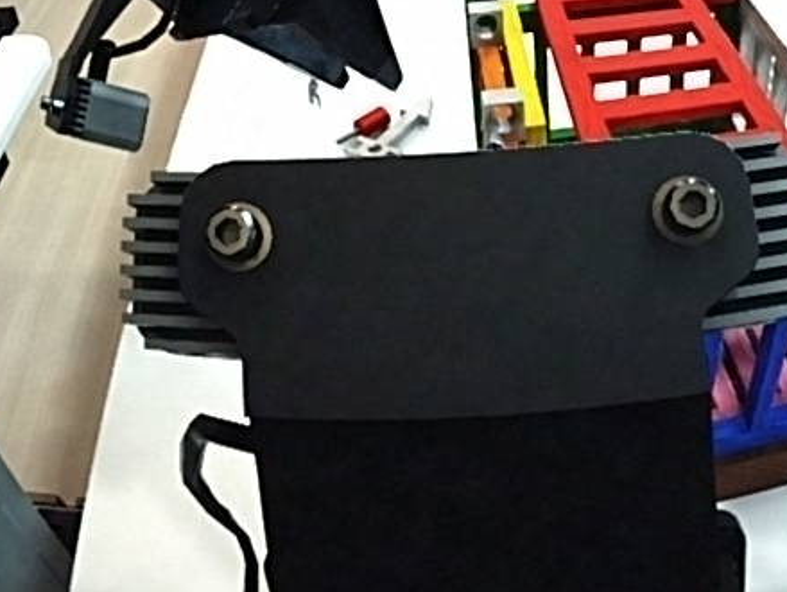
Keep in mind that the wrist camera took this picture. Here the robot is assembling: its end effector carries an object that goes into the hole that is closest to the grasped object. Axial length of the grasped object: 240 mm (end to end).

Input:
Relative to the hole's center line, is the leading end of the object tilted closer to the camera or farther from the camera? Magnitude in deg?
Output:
Can't tell exactly from this view: probably between 10° closer and 21° farther. I'd look again from closer, or from another side.
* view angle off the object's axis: 43°
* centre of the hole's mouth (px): [504, 119]
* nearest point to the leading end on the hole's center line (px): [505, 125]
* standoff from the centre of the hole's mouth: 3.7 mm
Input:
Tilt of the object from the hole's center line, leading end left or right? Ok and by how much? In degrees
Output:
Unclear from this view: somewhere between 1° left and 30° right. I'd look again from closer, or from another side.
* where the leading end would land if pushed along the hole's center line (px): [493, 130]
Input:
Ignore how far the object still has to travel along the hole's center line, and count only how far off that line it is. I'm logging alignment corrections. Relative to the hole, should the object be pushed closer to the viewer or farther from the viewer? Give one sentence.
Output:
It should be pushed closer to the viewer.
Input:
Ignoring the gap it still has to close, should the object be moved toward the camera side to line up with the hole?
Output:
Yes
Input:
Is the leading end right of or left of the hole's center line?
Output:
left
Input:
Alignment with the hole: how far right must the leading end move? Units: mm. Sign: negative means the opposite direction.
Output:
4.5
